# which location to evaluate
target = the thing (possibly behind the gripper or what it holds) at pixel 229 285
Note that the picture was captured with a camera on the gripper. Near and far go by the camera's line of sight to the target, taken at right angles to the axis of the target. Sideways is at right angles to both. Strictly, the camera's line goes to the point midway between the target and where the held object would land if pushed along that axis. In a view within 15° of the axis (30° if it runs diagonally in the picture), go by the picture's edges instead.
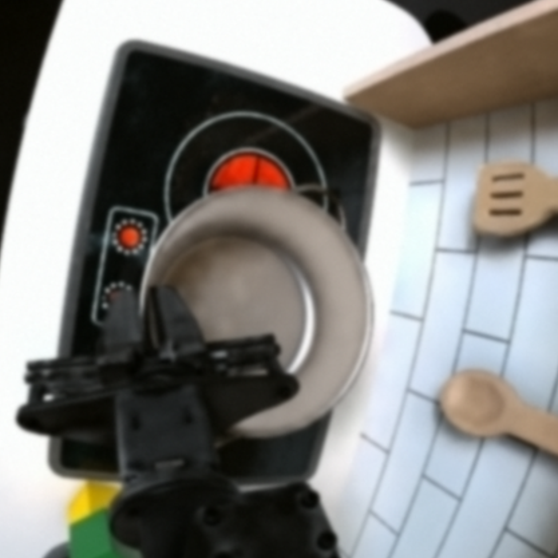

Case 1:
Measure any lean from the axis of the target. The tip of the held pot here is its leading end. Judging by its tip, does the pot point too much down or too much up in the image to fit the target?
down
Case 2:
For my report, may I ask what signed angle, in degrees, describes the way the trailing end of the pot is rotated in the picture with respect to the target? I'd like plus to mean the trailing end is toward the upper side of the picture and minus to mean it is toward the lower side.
+12°
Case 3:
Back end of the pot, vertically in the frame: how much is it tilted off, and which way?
12°, up
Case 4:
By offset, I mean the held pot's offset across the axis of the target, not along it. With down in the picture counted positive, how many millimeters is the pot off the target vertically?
15 mm
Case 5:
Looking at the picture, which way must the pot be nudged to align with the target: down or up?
Up
